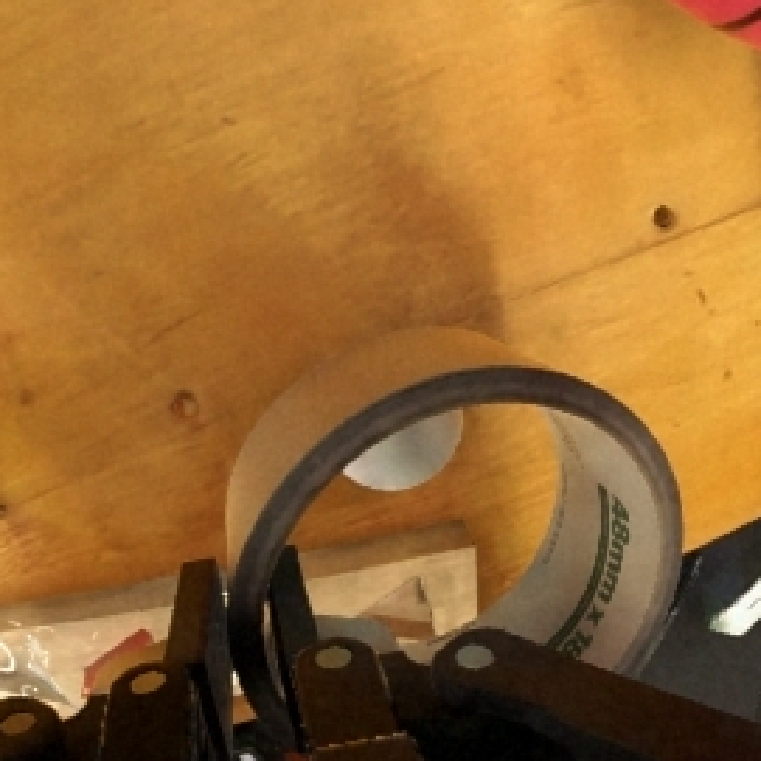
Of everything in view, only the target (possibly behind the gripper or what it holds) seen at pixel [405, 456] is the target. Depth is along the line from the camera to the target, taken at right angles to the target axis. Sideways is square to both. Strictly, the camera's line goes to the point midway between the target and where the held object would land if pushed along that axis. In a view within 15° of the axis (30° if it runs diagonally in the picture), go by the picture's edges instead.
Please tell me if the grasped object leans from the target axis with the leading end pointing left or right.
Left

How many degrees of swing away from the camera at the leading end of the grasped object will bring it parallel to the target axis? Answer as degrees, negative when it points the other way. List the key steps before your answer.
If it were straight, the grasped object would be seen about 40° from end-on
It's seen about 28° from end-on
Its tail end leans 40 - 28 = 12° toward the camera, so its leading end points away from the camera
Answer: -12

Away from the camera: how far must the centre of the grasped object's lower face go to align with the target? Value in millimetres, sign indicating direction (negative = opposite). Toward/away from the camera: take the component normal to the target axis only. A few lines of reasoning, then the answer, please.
Leading end at (415, 512), target at (405, 456)
Gap along the axis ≈ 13.9 mm
Pushed straight on, it lands at (403, 480)
Its miss has a component of 22.1 px away from the camera
Scale that way ≈ 3.12 px/mm
Offset = 22.1 / 3.12 = 7.1 mm
Answer: -7.1
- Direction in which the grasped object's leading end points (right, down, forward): [-0.14, -0.29, 0.95]
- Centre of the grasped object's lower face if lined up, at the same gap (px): (417, 487)
